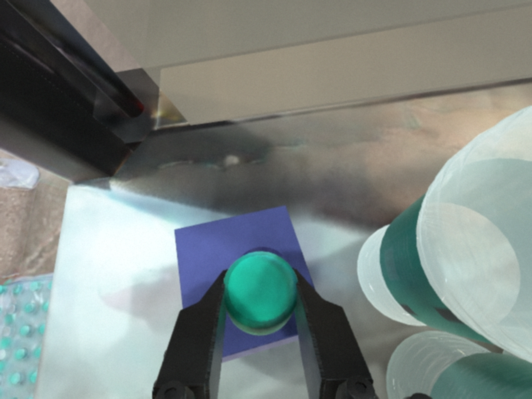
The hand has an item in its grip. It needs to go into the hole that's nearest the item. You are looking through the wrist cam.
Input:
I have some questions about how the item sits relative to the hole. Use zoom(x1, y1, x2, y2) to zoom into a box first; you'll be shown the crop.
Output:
zoom(140, 159, 380, 399)
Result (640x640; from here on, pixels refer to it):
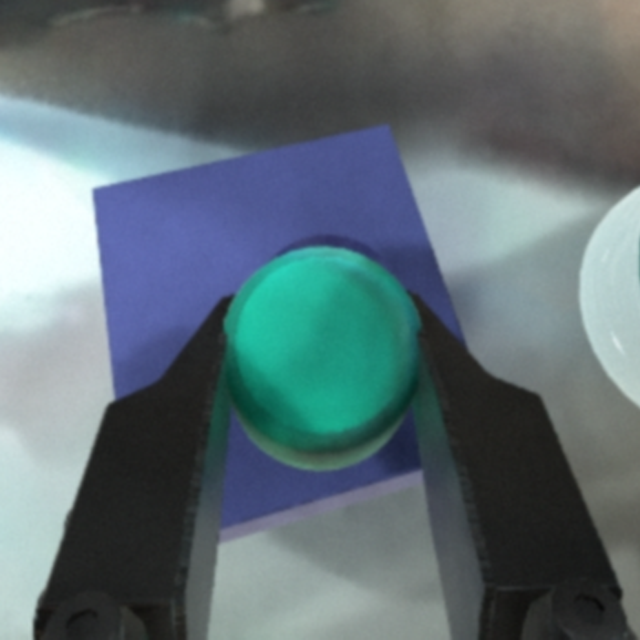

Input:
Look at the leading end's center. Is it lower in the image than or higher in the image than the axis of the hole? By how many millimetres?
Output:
18 mm lower

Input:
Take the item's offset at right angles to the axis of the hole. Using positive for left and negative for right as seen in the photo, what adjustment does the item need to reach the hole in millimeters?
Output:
-1 mm

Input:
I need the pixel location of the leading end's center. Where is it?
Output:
(320, 369)

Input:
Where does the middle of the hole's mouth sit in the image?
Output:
(327, 307)

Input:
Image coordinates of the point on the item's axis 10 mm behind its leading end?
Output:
(322, 353)

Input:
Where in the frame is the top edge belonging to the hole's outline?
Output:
(328, 234)

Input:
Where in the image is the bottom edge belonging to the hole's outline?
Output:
(327, 388)

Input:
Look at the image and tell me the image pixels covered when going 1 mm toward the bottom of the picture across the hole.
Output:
4.8

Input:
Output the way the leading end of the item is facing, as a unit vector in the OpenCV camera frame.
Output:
[-0.04, 0.54, 0.84]

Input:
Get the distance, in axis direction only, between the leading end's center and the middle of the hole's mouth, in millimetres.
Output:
23

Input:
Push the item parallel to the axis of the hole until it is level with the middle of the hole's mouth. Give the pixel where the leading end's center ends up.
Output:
(319, 398)
